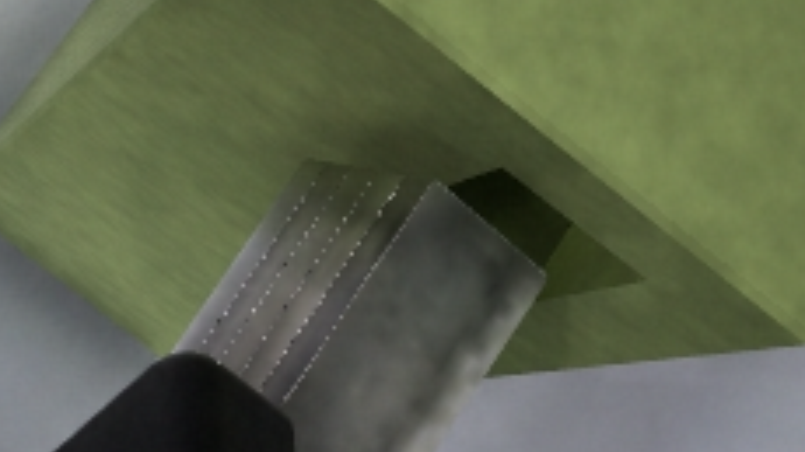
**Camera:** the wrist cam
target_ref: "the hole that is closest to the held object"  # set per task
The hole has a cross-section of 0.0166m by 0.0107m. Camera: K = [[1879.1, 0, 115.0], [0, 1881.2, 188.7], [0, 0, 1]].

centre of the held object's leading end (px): (424, 210)
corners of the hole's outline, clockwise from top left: (392, 205), (504, 166), (648, 280), (519, 304)
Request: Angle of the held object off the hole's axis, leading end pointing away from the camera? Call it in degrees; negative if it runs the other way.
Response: -5
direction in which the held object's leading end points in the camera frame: [0.57, -0.80, 0.17]
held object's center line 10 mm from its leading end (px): (334, 345)
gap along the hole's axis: 1.6 mm
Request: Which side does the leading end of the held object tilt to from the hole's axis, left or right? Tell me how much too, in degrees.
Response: 0°
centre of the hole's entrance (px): (512, 240)
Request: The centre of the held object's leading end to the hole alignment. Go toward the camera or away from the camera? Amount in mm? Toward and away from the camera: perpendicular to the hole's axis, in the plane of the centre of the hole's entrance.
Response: away, 0.4 mm
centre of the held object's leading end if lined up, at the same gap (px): (498, 261)
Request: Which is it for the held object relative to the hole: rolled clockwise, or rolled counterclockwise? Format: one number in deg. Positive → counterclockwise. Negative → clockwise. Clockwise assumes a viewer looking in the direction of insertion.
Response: -15
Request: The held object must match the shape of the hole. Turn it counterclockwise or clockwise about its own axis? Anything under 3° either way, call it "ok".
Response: counterclockwise
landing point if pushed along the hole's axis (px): (438, 190)
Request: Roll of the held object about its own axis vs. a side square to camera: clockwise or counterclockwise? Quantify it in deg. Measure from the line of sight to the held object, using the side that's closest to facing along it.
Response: clockwise, 30°
